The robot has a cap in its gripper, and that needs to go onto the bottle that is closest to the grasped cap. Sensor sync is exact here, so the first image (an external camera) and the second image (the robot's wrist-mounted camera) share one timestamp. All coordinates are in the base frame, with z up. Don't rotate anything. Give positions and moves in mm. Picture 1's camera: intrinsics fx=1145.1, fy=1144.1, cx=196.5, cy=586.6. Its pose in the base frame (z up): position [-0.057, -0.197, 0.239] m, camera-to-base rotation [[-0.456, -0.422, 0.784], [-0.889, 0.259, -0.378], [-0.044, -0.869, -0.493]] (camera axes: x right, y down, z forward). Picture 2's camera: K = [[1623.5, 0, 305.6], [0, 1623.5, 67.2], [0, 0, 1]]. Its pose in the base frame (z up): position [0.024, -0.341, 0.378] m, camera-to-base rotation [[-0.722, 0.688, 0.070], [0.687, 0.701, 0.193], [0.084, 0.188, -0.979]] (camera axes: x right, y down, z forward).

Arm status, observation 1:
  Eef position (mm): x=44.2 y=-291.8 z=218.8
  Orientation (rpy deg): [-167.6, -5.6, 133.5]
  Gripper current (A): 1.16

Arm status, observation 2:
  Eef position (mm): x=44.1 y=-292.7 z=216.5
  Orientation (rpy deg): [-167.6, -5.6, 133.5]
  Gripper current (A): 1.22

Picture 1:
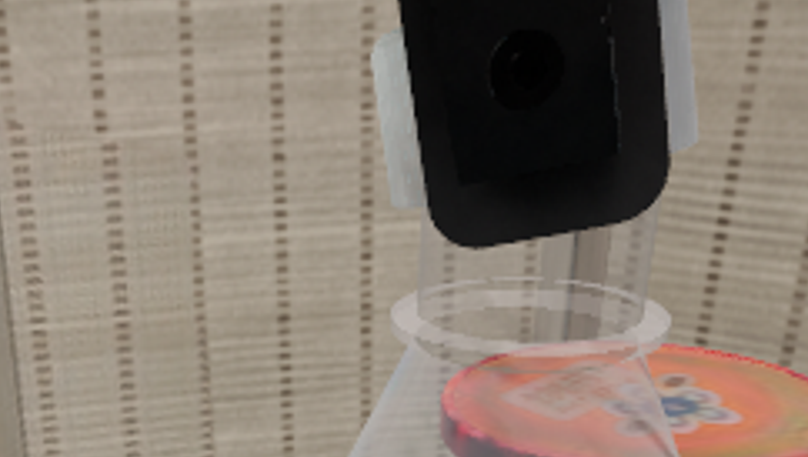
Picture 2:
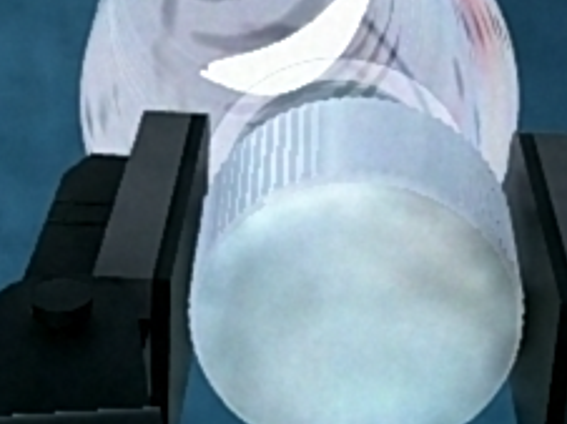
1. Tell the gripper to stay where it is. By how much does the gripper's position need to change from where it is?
x=0.0 y=0.0 z=0.0

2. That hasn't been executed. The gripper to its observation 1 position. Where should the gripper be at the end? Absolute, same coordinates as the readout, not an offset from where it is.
x=44.2 y=-291.8 z=218.8
